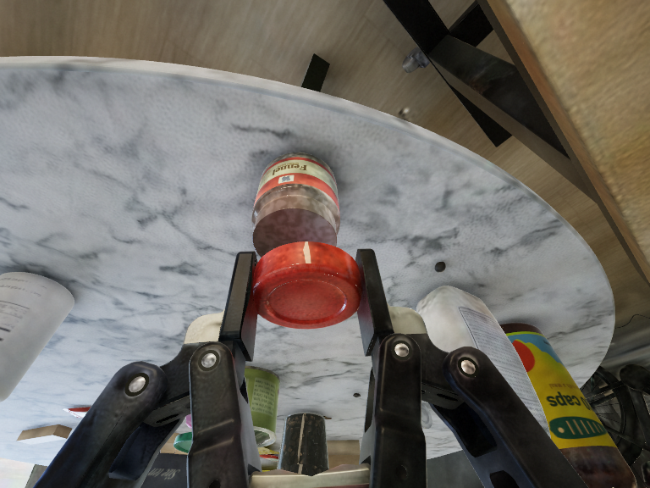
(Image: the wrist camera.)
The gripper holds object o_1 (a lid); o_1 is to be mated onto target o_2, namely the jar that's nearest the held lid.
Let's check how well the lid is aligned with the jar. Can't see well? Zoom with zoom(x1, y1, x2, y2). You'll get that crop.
zoom(230, 170, 430, 370)
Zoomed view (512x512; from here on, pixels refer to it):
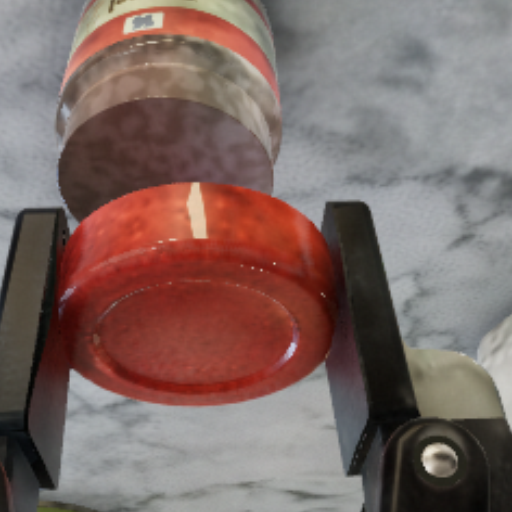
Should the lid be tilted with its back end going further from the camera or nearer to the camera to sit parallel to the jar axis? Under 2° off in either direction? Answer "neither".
nearer
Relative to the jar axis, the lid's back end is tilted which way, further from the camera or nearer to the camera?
further
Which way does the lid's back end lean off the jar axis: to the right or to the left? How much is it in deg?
right, 0.2°
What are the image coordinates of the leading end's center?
(198, 274)
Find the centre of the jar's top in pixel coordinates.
(166, 185)
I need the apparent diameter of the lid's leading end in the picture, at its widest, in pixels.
269 px
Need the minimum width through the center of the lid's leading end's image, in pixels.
164 px
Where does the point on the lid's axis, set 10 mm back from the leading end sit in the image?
(197, 326)
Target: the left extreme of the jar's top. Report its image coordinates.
(55, 181)
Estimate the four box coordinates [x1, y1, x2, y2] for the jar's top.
[55, 97, 273, 256]
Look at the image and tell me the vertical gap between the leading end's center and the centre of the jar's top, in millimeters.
21.4 mm
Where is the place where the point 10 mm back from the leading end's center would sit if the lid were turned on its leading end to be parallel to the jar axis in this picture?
(197, 324)
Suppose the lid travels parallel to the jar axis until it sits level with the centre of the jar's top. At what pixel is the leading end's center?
(199, 185)
